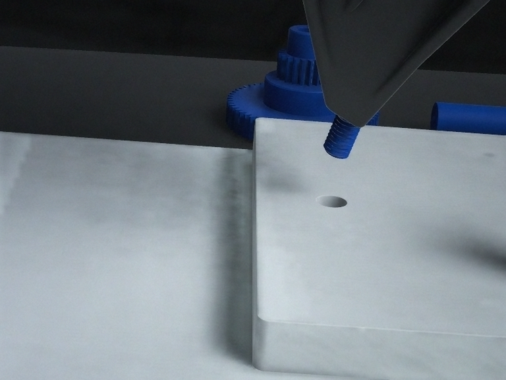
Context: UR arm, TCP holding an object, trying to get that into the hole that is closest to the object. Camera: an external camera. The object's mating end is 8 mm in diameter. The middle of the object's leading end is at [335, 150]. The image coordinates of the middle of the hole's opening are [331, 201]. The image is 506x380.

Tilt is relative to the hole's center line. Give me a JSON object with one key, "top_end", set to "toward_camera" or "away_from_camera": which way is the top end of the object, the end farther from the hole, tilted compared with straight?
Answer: {"top_end": "toward_camera"}

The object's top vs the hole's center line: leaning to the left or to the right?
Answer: right

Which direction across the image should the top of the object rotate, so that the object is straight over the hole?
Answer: Left
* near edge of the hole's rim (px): [330, 206]
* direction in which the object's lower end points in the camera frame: [-0.30, 0.78, 0.55]
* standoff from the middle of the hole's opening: 16 mm
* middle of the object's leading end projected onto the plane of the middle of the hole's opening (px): [330, 200]
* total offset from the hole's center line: 0 mm
